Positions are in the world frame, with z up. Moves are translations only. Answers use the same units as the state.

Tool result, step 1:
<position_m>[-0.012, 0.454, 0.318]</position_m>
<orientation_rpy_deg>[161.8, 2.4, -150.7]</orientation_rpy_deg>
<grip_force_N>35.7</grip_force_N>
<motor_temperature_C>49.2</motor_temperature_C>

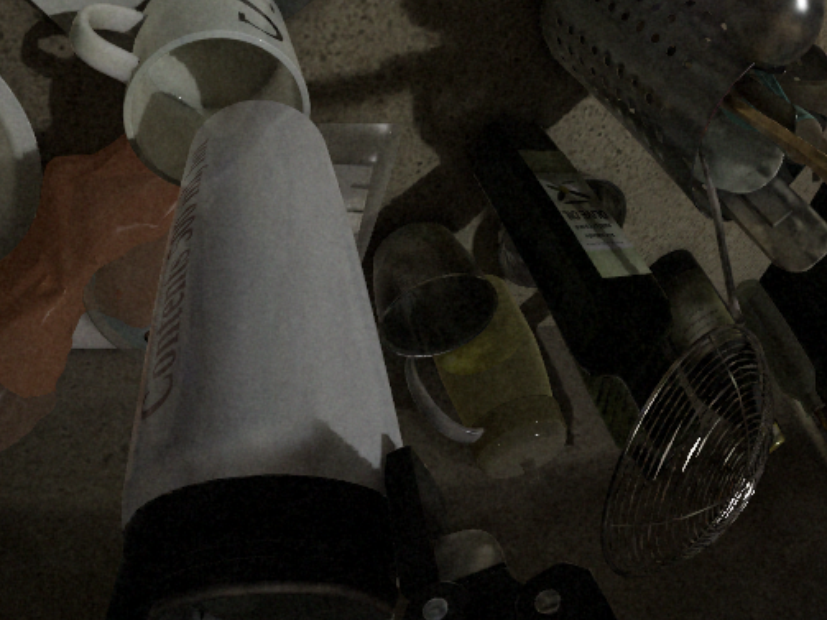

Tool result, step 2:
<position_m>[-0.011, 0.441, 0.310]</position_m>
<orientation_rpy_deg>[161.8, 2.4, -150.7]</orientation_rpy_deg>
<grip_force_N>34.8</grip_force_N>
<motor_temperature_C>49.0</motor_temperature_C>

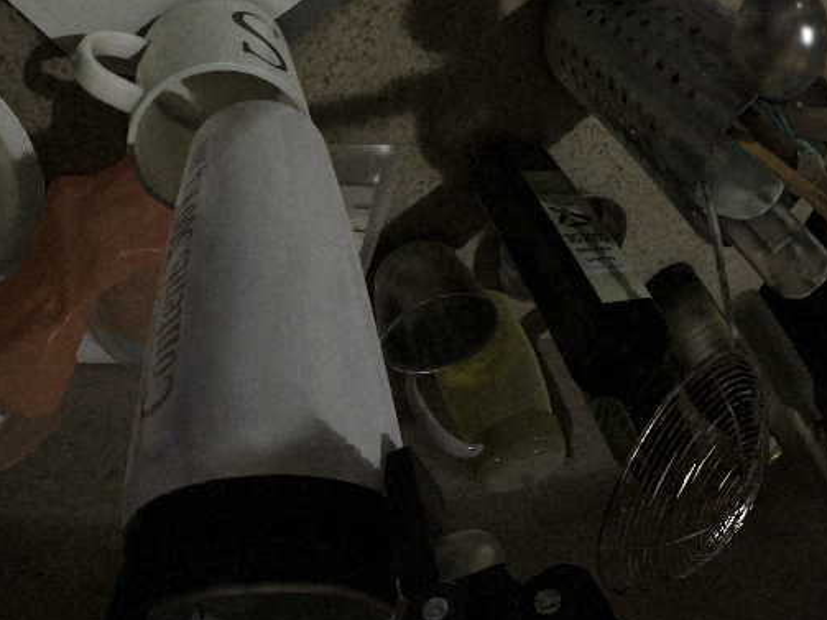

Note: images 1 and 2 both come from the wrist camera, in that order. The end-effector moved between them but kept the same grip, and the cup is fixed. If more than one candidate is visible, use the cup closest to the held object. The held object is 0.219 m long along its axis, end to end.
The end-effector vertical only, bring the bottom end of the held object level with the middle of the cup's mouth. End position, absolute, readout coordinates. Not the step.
[-0.011, 0.441, 0.302]
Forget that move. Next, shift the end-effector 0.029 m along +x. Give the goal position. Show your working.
Now at [-0.011, 0.441, 0.310]
Move by [0.029, 0.000, 0.000]
x: -0.011 + 0.029 = 0.018
y: 0.441 + 0.000 = 0.441
z: 0.310 + 0.000 = 0.310
Final answer: [0.018, 0.441, 0.310]
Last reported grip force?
34.8 N
